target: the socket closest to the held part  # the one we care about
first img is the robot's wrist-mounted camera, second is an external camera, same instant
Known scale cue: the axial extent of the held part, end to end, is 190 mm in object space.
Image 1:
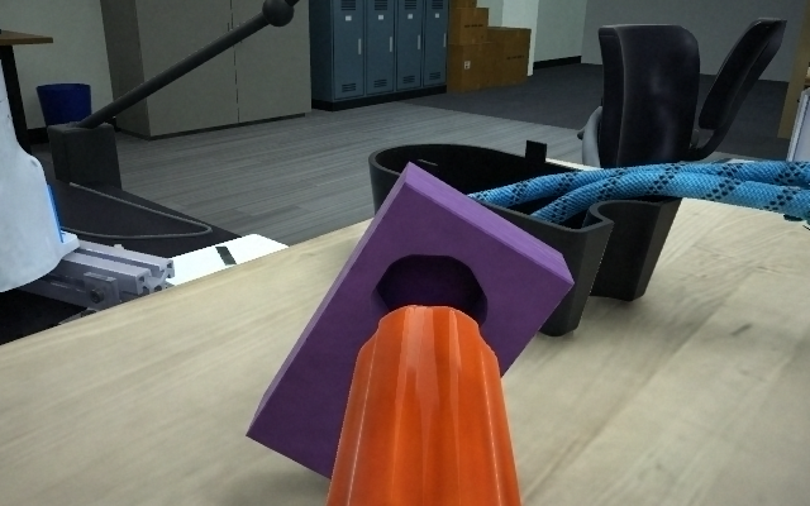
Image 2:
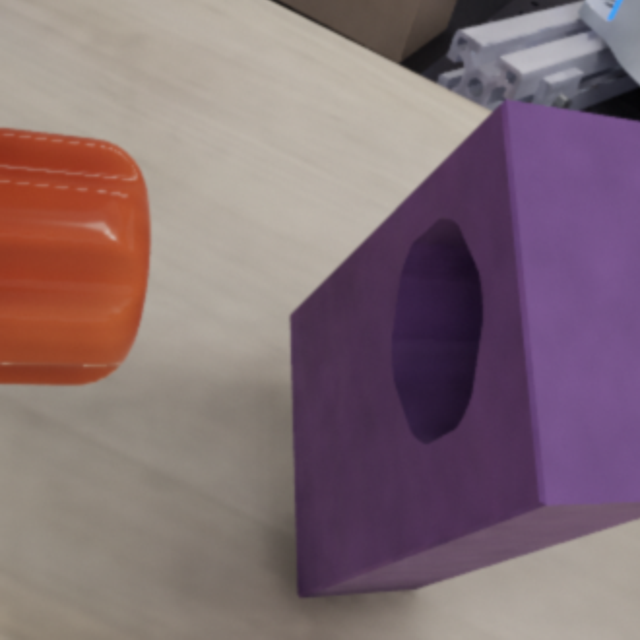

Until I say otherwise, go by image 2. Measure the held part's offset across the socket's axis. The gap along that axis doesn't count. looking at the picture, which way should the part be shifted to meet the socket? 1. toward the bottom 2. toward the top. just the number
1
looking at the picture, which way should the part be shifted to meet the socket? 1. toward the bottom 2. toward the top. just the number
1
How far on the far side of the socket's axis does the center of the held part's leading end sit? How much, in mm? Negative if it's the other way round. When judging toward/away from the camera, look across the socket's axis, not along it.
-6
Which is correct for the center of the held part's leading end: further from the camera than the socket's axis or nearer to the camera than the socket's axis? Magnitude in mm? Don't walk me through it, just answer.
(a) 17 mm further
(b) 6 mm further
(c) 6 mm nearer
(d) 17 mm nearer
c
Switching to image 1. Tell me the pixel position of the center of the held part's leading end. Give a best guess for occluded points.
[427, 356]
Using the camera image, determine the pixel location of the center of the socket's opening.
[428, 306]
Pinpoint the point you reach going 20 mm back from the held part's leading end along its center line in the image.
[426, 409]
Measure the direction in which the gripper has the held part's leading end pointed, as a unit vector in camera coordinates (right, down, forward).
[0.04, -0.36, 0.93]
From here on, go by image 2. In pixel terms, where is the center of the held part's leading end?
[133, 264]
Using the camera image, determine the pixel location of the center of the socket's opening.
[433, 330]
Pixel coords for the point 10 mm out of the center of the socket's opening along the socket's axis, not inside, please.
[367, 327]
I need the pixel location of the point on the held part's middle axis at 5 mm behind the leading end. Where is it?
[89, 261]
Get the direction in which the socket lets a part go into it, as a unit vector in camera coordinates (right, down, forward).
[0.84, 0.08, 0.53]
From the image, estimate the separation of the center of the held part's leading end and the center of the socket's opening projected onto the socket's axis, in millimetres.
42
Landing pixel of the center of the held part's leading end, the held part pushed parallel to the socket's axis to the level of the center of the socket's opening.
[453, 287]
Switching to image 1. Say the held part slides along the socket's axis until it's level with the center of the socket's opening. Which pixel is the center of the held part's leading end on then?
[430, 278]
